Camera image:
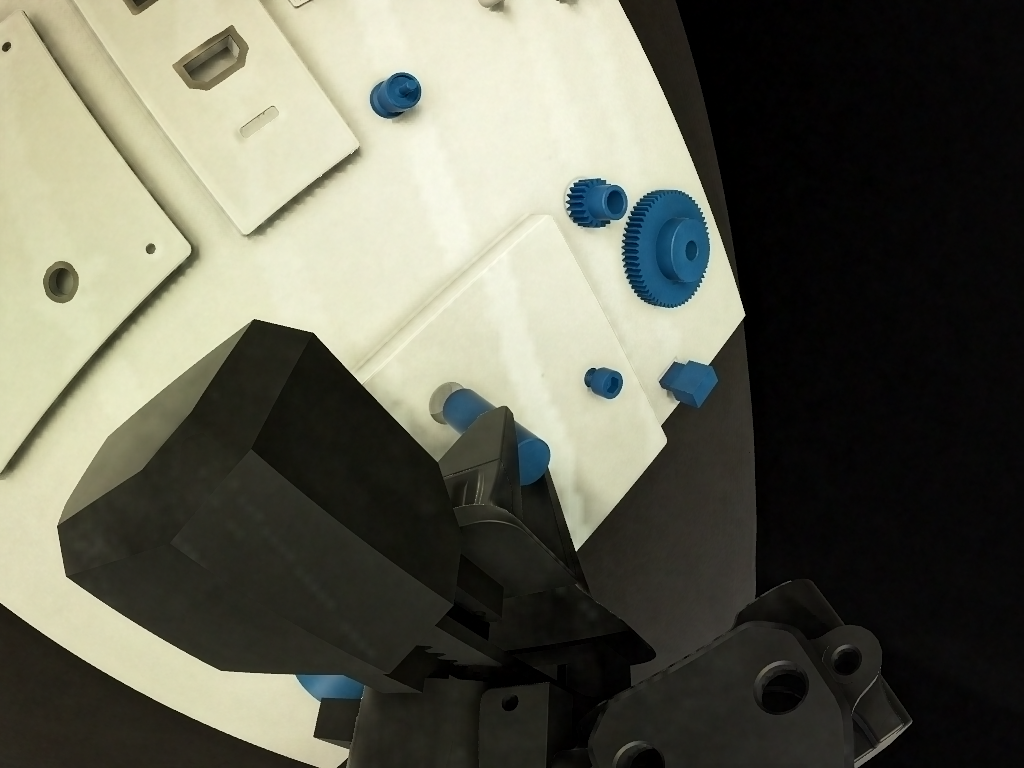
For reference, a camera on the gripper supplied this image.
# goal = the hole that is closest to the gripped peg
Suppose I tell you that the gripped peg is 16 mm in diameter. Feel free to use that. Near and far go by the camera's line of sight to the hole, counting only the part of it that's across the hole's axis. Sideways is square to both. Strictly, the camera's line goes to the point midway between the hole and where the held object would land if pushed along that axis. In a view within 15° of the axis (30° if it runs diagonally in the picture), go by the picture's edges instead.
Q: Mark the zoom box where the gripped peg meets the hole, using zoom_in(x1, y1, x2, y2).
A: zoom_in(380, 350, 560, 530)
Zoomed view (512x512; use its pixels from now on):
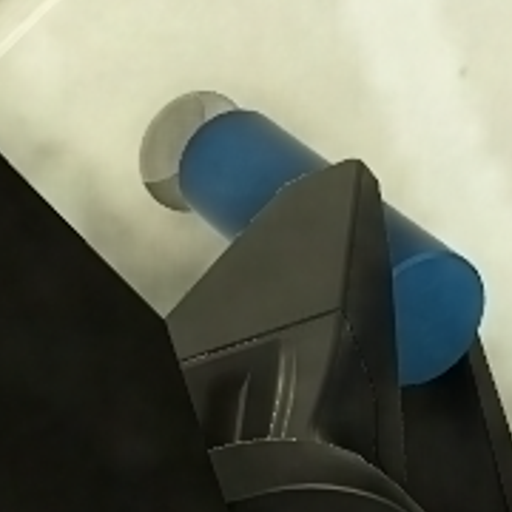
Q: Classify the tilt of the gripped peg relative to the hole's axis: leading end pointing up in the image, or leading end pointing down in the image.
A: Up
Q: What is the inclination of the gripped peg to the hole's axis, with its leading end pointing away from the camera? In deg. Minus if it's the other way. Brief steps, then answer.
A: Leading end at (232,165)
30 mm back along its center line: (339,252)
If it were straight, that would be at (354,236)
The difference has a component of 4.1 px closer to the camera
At about 6.64 px/mm, that's 4.1 / 6.64 = 0.6 mm
Its back end leans asin(0.6 / 30) = 1° that way, so its leading end points farther from the camera
Answer: 1
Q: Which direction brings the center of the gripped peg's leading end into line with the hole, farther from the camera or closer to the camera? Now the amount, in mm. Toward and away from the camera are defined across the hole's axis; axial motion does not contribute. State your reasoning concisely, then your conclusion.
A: Leading end at (232,165), hole at (197,152)
Gap along the axis ≈ 4.5 mm
Pushed straight in, it lands at (216,156)
Its miss has a component of 18.4 px farther from the camera
Scale that way ≈ 6.23 px/mm
Offset = 18.4 / 6.23 = 3.0 mm
Answer: 3.0 mm closer
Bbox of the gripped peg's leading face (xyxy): [176, 108, 285, 221]
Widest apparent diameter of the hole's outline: 124 px
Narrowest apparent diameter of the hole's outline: 105 px
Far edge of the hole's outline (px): (241,178)
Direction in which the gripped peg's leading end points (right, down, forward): [-0.50, -0.30, 0.81]
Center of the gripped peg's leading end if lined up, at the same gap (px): (212,161)
